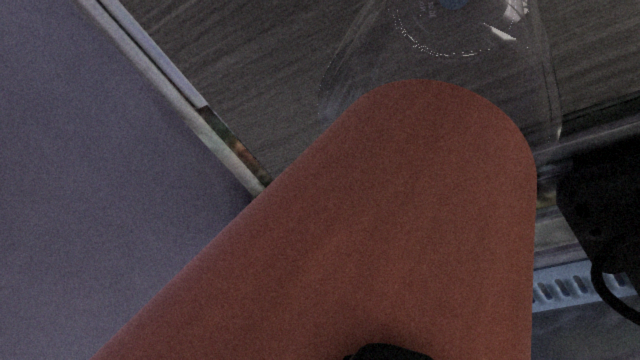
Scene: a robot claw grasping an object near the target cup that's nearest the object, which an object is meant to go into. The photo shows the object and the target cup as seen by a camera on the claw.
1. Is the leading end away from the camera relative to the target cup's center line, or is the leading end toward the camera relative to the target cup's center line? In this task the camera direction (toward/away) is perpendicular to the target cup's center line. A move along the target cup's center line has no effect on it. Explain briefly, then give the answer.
Leading end at (431, 166), target cup at (434, 122)
Gap along the axis ≈ 34.1 mm
Pushed straight in, it lands at (442, 98)
Its miss has a component of 25.1 px toward the camera
Scale that way ≈ 2.33 px/mm
Offset = 25.1 / 2.33 = 10.8 mm
Answer: toward

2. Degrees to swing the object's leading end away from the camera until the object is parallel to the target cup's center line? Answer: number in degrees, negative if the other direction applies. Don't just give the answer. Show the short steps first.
Leading end at (431, 166)
50 mm back along its center line: (379, 282)
If it were straight, that would be at (408, 303)
The difference has a component of 12.0 px toward the camera
At about 2.41 px/mm, that's 12.0 / 2.41 = 5.0 mm
Its rear end leans asin(5.0 / 50) = 6° that way, so its leading end points away from the camera
Answer: -6

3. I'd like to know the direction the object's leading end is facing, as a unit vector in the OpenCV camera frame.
[0.38, -0.58, 0.72]

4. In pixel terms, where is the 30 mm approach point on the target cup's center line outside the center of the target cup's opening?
(424, 181)

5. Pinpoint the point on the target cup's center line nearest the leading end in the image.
(422, 190)
